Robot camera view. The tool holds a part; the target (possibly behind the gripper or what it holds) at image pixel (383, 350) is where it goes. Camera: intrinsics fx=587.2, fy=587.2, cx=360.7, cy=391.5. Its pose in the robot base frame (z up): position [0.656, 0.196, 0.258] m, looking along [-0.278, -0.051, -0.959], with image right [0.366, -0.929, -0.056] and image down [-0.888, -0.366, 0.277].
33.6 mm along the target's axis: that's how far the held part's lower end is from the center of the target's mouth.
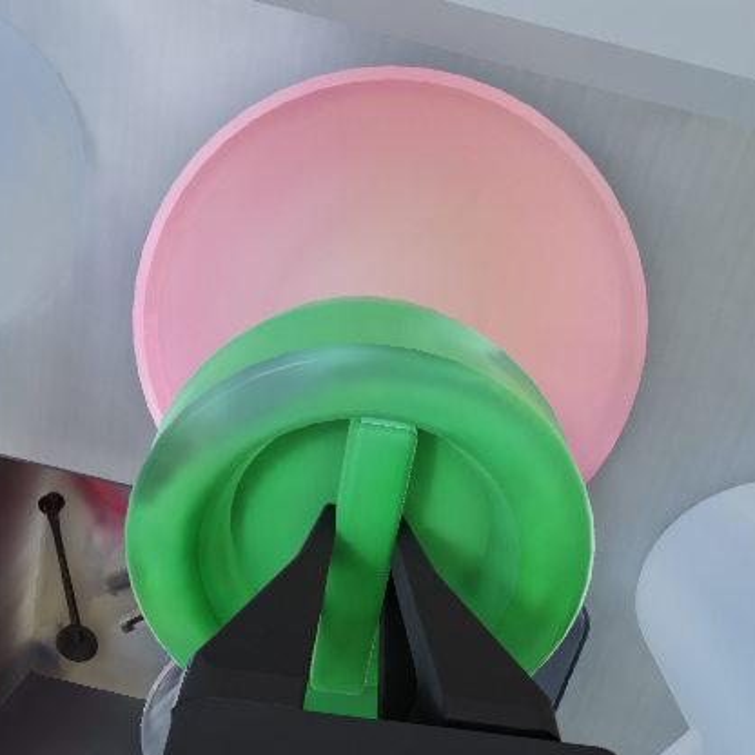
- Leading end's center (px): [360, 473]
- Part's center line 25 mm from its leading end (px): [359, 512]
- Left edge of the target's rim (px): [143, 321]
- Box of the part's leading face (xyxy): [181, 296, 540, 615]
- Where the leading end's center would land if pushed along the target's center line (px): [365, 438]

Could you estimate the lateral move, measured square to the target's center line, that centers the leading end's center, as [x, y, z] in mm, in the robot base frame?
[36.4, 6.7, 0.0]

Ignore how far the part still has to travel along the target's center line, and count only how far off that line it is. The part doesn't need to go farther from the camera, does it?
No, it doesn't.

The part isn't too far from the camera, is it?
Yes, it is.

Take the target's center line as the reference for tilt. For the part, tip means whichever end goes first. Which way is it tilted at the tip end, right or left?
left

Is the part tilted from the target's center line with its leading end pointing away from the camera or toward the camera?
Toward

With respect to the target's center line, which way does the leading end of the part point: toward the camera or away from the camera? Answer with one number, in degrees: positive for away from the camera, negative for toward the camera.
-4

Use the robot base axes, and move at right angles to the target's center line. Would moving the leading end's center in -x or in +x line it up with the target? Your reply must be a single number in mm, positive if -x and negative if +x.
-36.4

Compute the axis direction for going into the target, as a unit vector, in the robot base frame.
[0.00, 0.00, -1.00]
